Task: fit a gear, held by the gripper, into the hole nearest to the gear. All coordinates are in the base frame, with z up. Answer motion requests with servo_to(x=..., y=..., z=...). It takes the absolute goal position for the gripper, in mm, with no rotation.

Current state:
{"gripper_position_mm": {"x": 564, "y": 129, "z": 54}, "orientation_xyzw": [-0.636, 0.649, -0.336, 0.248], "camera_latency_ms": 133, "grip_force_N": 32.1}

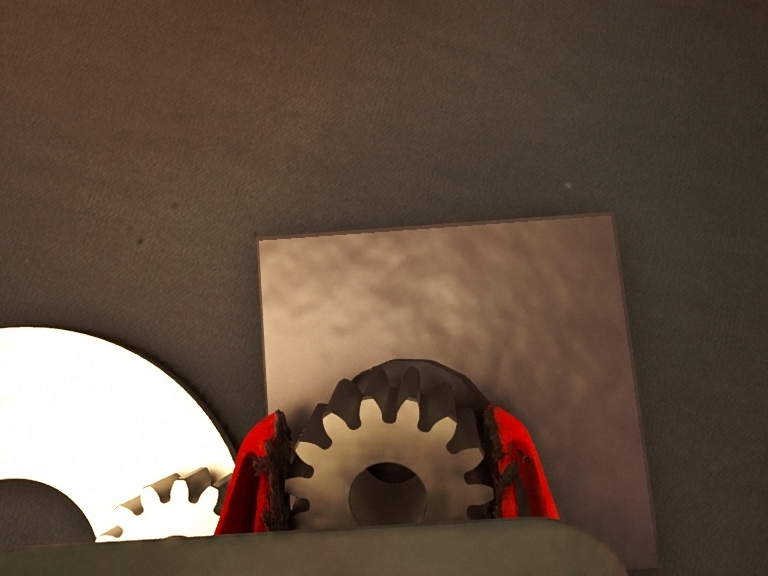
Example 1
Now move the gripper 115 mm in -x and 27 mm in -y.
servo_to(x=449, y=102, z=54)
